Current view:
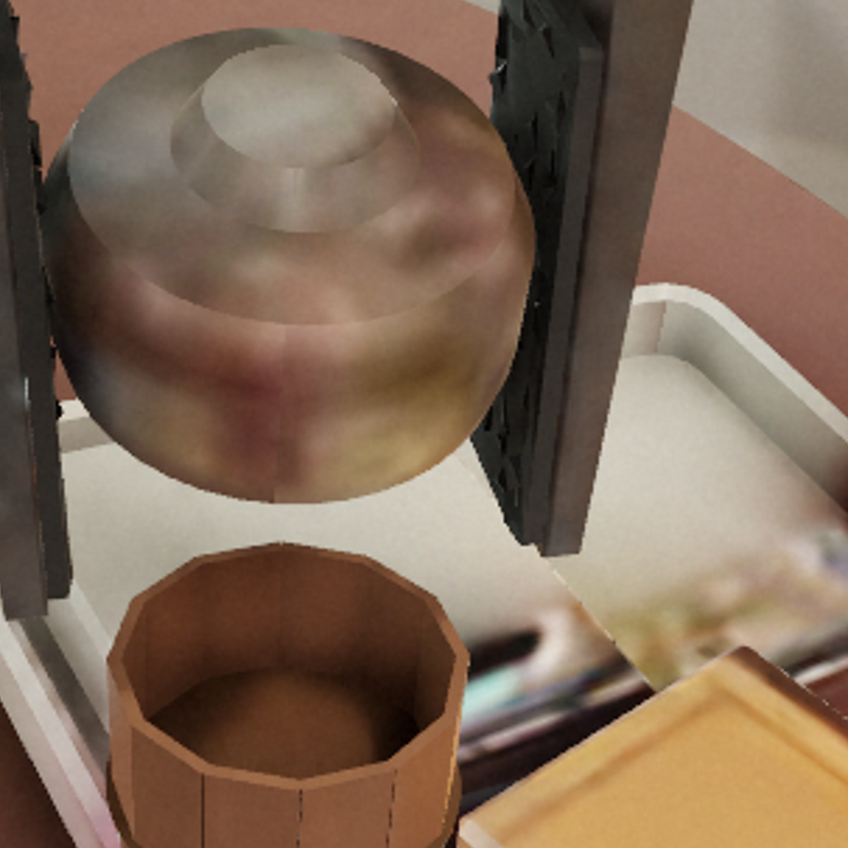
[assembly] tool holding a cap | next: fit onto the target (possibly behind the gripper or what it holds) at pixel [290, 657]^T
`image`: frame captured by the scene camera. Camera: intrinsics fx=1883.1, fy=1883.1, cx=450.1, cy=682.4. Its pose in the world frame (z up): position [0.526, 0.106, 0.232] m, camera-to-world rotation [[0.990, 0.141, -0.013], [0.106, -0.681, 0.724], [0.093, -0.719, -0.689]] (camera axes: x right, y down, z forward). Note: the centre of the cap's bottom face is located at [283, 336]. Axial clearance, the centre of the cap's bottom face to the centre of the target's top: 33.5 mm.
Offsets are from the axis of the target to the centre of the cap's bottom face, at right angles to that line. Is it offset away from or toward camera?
Away

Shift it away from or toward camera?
Toward

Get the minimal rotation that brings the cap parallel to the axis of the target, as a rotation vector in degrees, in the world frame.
[-11, -3, 0]

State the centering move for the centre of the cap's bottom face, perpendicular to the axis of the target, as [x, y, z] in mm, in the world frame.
[3.0, -7.2, 0.0]

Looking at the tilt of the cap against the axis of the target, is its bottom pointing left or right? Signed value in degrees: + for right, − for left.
-1

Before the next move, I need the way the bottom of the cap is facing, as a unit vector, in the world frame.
[-0.05, 0.19, -0.98]

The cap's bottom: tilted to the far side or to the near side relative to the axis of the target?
Far side

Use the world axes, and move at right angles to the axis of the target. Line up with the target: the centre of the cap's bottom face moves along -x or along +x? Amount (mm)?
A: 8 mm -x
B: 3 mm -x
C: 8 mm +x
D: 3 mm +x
D
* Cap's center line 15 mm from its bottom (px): [291, 211]
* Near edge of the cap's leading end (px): [274, 507]
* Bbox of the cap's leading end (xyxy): [57, 187, 502, 507]
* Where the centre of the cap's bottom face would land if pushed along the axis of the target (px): [273, 607]
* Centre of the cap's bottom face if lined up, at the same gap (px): [303, 385]
